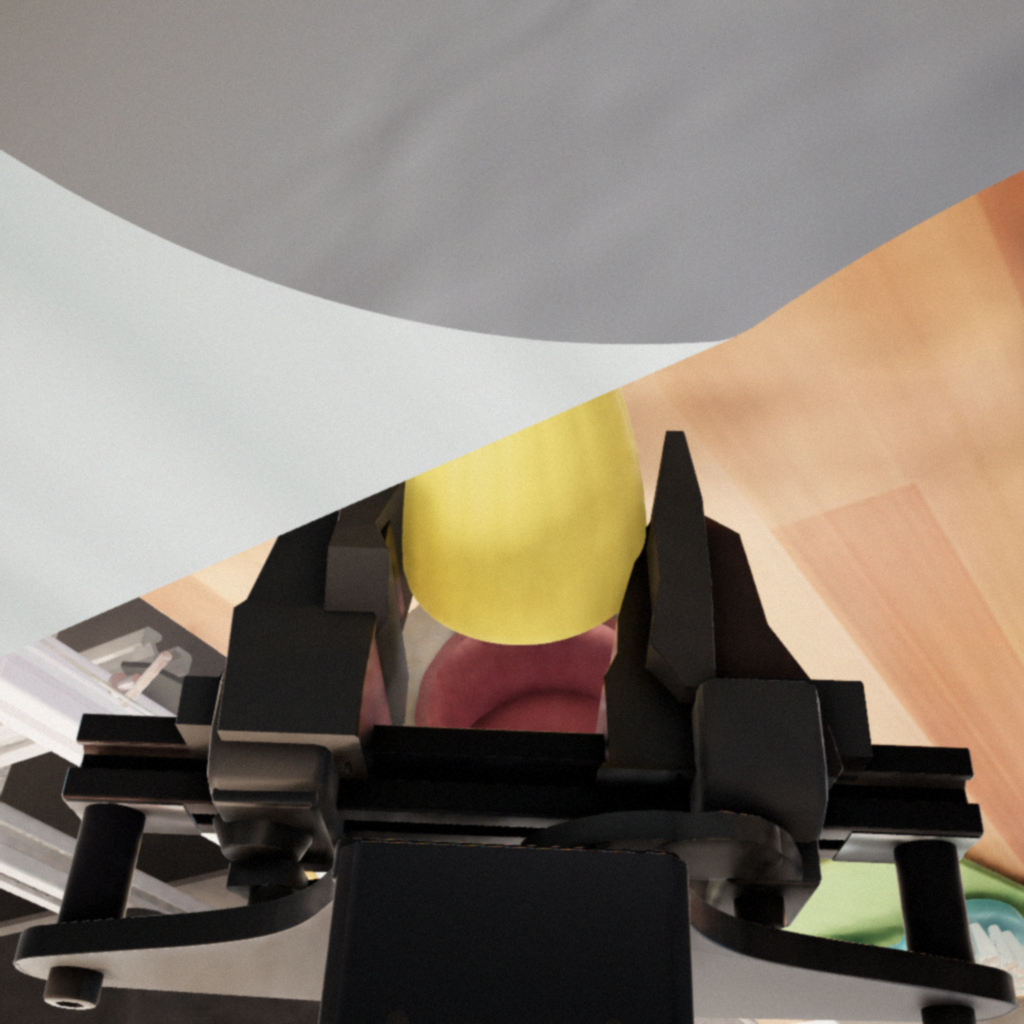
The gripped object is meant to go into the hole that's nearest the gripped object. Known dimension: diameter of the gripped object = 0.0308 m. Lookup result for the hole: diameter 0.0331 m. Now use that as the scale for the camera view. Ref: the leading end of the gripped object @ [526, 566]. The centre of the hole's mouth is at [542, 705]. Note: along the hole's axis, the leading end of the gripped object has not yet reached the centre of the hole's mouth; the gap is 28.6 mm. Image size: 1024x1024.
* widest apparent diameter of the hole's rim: 231 px
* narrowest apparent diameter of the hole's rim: 201 px
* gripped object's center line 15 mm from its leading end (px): [520, 476]
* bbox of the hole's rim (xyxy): [427, 611, 657, 812]
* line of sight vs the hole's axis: 30.3°
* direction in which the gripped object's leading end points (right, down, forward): [0.06, 0.76, 0.65]
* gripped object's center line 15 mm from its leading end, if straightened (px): [518, 491]
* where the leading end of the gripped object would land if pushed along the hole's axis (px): [537, 683]
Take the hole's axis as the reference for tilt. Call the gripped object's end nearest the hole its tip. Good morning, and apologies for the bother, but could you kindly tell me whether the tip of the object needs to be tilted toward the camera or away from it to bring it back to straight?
Away
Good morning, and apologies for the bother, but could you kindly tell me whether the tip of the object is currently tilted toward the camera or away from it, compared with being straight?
Toward
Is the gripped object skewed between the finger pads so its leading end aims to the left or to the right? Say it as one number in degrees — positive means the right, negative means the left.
4.0
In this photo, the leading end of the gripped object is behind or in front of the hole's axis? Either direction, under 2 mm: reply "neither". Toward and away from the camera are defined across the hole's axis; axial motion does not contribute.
behind
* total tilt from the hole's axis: 9.9°
